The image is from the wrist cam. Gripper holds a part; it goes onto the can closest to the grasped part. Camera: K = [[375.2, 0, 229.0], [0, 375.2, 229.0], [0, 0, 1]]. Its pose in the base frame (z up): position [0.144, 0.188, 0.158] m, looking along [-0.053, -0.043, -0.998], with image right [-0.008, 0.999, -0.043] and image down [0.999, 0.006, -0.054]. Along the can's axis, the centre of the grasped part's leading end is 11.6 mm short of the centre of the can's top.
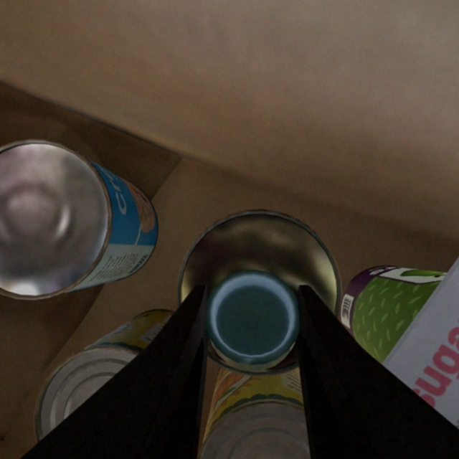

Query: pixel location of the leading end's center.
(252, 324)

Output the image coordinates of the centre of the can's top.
(258, 291)

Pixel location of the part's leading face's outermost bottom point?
(252, 371)

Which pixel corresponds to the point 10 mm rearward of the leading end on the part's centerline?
(252, 315)

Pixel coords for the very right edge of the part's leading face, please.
(297, 324)

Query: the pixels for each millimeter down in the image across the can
2.9

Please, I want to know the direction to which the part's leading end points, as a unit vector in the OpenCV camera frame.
[0.04, 0.48, 0.88]

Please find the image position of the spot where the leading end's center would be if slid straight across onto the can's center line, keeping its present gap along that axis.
(259, 295)

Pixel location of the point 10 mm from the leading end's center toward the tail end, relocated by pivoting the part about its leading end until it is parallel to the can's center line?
(252, 331)

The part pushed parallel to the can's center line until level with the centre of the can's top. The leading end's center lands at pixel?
(251, 317)

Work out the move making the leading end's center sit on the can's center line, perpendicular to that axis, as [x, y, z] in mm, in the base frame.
[-9.0, 2.3, 0.0]

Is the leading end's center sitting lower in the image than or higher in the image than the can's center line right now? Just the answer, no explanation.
lower

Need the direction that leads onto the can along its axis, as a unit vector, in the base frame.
[0.00, 0.00, -1.00]

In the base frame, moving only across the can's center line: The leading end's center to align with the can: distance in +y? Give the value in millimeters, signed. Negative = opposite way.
2.3

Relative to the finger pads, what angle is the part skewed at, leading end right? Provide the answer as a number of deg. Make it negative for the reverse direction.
0

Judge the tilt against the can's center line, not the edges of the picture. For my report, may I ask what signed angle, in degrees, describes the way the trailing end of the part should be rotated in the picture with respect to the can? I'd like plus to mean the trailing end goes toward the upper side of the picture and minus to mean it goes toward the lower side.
-26°

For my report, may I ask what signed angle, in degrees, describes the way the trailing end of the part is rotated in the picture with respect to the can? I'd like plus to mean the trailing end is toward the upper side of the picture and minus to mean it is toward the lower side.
+26°

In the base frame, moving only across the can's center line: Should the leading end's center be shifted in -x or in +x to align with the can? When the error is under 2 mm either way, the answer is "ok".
-x
